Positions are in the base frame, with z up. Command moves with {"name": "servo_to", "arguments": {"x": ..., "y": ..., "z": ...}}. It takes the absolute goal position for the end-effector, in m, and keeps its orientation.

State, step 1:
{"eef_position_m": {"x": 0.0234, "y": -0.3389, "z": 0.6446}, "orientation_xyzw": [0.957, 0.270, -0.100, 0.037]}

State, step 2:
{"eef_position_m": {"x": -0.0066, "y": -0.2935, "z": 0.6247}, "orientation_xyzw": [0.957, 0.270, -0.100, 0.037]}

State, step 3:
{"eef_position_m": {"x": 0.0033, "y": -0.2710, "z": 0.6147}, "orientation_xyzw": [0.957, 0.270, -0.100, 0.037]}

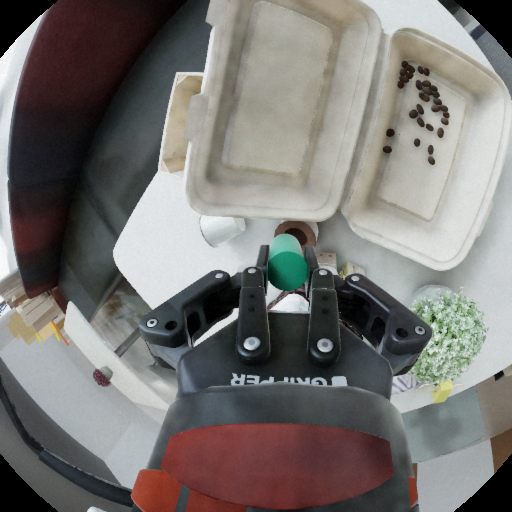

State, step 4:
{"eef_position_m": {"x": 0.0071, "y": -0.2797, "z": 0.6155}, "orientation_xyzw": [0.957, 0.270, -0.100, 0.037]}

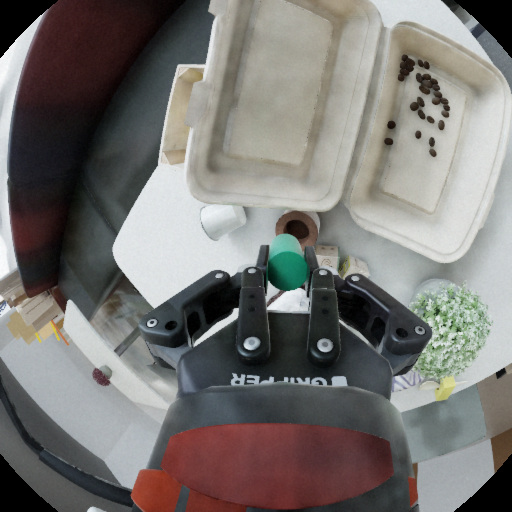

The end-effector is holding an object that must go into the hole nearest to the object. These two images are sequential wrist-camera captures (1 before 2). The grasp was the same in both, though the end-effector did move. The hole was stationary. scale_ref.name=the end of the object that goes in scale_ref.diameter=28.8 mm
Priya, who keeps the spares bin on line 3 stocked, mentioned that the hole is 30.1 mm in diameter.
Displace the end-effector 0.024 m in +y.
{"name": "servo_to", "arguments": {"x": 0.0071, "y": -0.2557, "z": 0.6155}}
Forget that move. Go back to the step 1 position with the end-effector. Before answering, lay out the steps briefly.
Now at {"x": 0.0071, "y": -0.2797, "z": 0.6155}
Move by {"x": 0.0163, "y": -0.0592, "z": 0.0291}
x: 0.0071 + 0.0163 = 0.0234
y: -0.2797 - 0.0592 = -0.3389
z: 0.6155 + 0.0291 = 0.6446
=> {"name": "servo_to", "arguments": {"x": 0.0234, "y": -0.3389, "z": 0.6446}}
